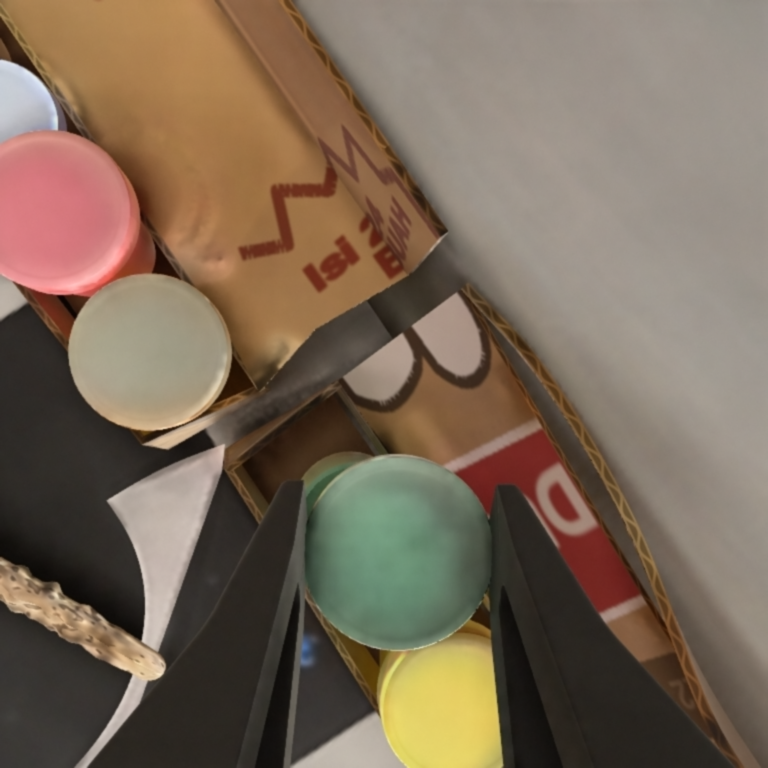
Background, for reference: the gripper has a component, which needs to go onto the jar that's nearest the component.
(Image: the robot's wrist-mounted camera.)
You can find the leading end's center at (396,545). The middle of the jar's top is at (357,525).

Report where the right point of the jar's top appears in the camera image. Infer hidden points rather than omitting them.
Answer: (419,524)

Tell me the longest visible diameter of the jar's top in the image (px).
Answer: 128

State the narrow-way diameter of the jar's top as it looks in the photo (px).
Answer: 124

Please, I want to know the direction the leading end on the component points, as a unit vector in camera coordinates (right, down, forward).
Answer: [-0.03, 0.05, 1.00]

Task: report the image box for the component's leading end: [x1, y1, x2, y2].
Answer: [305, 454, 486, 636]

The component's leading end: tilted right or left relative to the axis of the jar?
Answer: right

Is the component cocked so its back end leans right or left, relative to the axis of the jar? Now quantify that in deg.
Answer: 4° left

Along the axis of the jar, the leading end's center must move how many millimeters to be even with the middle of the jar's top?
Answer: Hard to tell when looking along the axis: probably 21 to 38 mm. A look from the side would settle it.

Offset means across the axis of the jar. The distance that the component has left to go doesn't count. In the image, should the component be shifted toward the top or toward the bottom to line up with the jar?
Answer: Toward the bottom

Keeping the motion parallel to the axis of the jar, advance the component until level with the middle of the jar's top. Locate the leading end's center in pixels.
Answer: (381,521)

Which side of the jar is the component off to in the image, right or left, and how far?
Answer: Right, 4.8 mm

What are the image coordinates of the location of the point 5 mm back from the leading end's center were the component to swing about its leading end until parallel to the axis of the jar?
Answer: (399,550)

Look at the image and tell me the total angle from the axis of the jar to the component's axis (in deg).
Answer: 5
